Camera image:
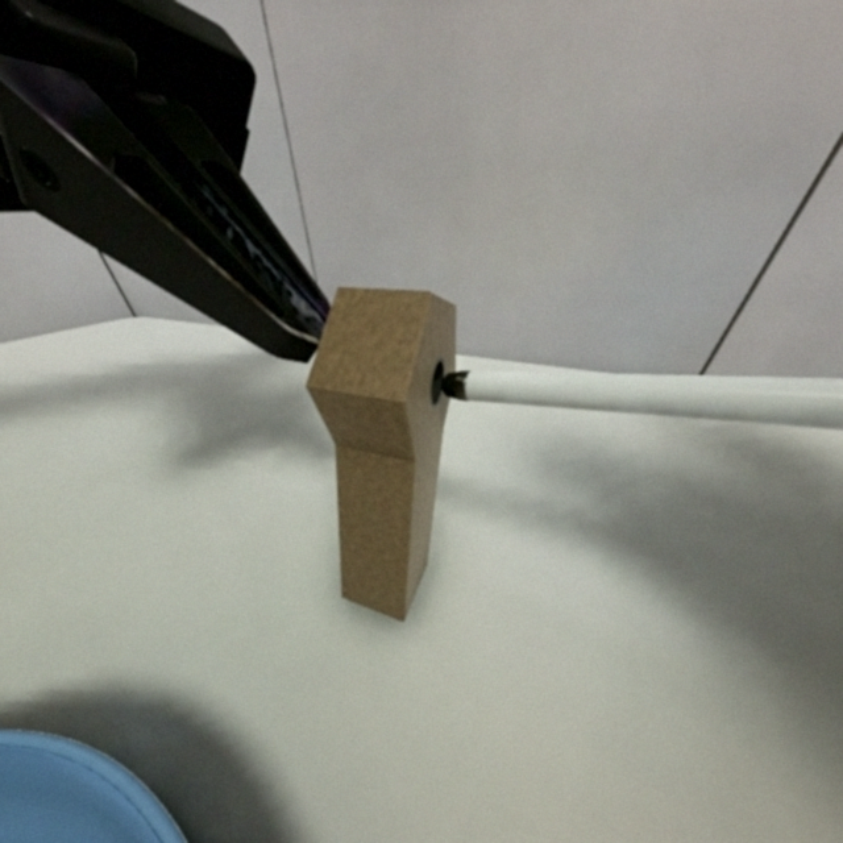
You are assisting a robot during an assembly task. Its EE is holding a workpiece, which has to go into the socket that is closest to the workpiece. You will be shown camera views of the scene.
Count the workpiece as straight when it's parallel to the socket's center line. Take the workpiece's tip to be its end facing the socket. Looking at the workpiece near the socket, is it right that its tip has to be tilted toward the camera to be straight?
Yes
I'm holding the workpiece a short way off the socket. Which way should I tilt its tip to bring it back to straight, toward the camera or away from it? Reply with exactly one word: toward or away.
toward
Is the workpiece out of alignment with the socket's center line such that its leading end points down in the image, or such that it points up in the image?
down
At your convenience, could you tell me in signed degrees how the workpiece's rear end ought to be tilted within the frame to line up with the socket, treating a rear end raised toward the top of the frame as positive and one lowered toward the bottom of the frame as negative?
-5°
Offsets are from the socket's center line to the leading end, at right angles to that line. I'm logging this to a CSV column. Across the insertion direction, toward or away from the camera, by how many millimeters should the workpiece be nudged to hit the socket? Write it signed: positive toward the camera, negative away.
4.4
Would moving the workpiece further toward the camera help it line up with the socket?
Yes
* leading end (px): (442, 384)
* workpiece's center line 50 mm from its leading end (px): (654, 395)
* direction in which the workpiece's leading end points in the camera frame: [-0.86, -0.11, 0.50]
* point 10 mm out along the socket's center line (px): (472, 388)
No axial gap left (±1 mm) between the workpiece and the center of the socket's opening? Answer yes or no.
yes
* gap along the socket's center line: 0.4 mm
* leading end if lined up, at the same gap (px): (439, 383)
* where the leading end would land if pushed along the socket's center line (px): (441, 384)
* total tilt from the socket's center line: 14°
